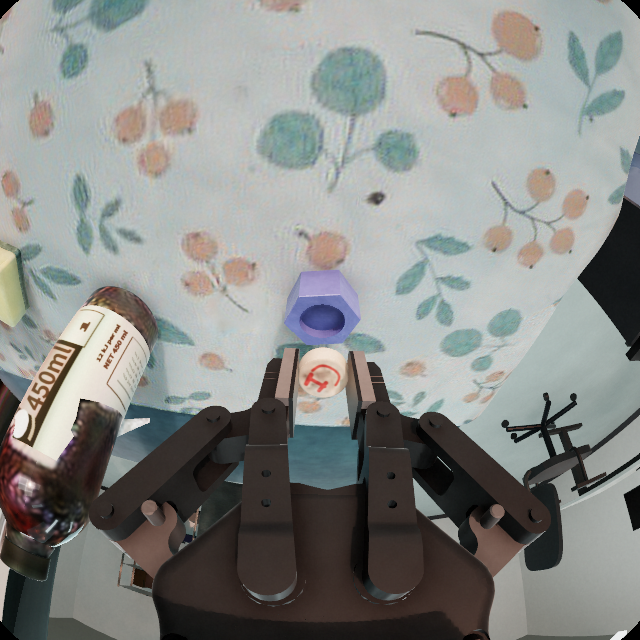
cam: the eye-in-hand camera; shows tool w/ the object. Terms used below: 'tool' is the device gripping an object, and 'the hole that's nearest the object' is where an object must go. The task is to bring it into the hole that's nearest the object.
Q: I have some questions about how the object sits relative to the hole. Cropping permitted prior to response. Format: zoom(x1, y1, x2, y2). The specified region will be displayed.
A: zoom(270, 260, 400, 390)
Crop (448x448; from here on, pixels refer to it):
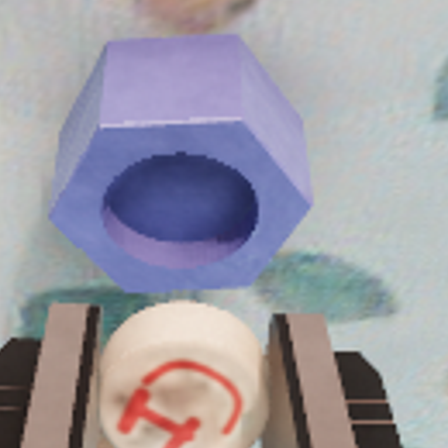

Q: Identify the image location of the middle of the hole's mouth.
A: [179, 213]

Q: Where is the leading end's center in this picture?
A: [183, 369]

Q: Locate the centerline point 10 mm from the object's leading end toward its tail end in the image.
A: [183, 411]

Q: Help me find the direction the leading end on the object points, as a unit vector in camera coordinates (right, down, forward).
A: [0.01, -0.43, 0.90]

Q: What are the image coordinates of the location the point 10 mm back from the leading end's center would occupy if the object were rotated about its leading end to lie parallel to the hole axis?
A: [182, 427]

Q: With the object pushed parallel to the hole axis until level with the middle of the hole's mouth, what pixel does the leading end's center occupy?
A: [183, 214]

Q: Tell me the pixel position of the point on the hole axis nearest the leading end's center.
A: [178, 368]

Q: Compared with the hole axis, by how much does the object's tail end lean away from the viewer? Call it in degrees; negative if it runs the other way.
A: -18

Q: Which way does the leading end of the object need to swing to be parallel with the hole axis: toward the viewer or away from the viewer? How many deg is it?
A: Toward, 18°

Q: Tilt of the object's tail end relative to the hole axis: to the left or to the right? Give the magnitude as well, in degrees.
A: 0°
